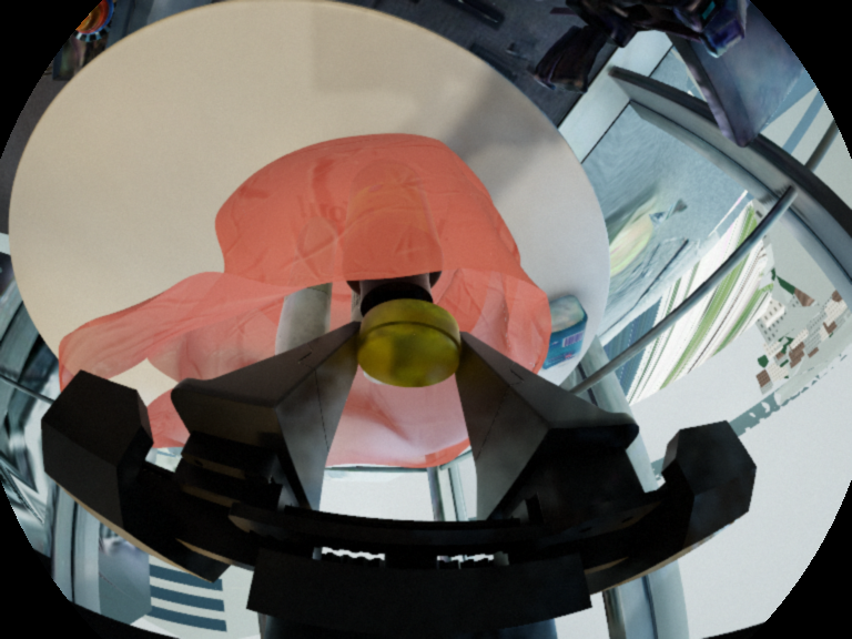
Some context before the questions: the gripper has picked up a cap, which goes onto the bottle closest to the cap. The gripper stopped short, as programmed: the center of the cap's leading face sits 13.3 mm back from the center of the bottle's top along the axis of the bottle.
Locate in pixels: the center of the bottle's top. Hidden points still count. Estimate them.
(397, 308)
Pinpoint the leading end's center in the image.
(409, 333)
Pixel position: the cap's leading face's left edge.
(361, 332)
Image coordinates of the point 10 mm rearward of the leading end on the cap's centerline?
(408, 353)
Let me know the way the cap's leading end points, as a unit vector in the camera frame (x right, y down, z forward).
[0.02, -0.76, 0.65]
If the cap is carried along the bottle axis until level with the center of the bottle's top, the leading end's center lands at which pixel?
(406, 308)
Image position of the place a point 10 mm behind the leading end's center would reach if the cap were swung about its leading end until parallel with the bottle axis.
(412, 354)
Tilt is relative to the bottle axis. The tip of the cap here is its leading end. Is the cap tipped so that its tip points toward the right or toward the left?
Its tip points toward the right.
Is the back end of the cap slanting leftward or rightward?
It slants leftward.
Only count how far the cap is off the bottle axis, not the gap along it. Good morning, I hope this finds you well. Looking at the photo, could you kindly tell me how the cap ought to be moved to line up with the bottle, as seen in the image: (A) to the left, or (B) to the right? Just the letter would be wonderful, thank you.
A
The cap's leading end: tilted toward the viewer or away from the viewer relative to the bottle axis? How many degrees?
2° away
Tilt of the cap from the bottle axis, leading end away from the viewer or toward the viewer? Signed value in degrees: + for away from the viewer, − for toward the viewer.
+2
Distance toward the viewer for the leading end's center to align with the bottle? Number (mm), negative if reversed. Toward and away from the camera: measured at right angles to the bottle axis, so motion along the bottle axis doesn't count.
+0.7
